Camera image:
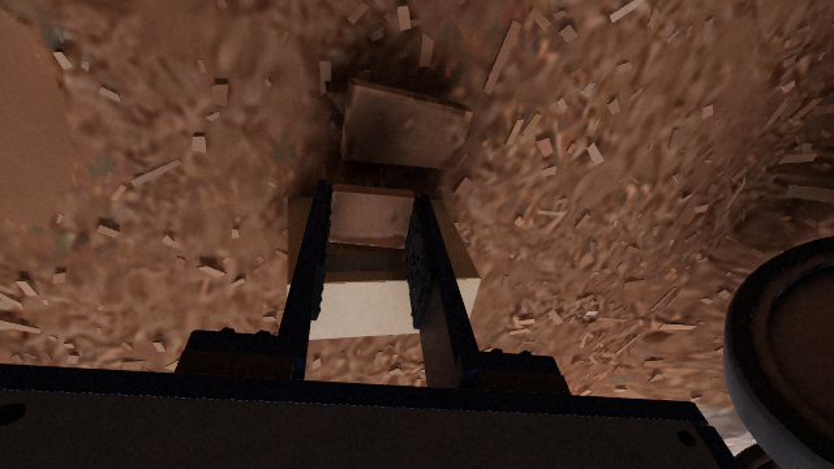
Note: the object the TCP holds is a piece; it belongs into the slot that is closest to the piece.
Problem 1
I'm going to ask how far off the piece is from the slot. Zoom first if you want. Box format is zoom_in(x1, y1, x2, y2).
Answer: zoom_in(260, 140, 420, 300)
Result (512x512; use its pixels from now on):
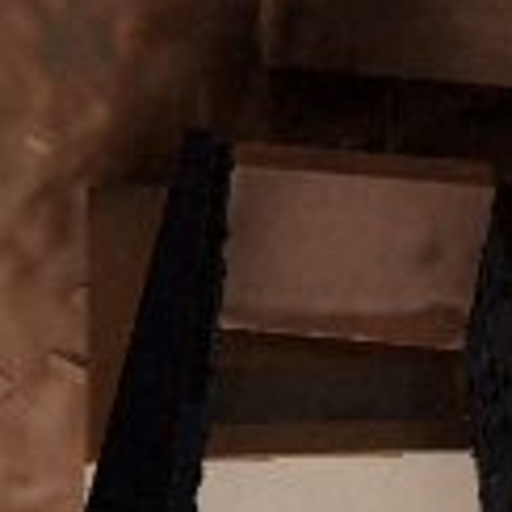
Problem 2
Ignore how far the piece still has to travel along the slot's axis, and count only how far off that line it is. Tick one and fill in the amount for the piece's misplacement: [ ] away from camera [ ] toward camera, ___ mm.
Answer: Away from camera, 2.2 mm
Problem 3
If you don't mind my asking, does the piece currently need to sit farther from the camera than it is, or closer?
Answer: closer
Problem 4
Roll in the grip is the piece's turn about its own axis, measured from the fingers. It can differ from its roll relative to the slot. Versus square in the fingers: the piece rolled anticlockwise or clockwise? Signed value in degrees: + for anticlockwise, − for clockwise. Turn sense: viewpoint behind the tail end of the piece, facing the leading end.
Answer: -2
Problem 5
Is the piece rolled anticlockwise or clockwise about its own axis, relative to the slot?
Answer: Clockwise
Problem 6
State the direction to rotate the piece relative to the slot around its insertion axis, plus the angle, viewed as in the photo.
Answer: counterclockwise, 8°
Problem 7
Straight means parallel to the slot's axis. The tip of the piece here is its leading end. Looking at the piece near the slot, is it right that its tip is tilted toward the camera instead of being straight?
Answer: Yes
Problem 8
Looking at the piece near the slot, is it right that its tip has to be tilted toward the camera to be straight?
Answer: No
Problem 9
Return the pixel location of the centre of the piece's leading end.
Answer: x=338, y=327
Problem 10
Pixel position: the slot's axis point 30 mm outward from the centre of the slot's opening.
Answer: x=349, y=205
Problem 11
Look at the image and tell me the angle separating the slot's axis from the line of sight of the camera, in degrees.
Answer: 51
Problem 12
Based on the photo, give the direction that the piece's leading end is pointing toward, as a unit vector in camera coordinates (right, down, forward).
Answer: [-0.13, 0.89, 0.44]
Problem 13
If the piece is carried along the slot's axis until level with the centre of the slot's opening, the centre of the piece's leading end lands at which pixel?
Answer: x=332, y=383
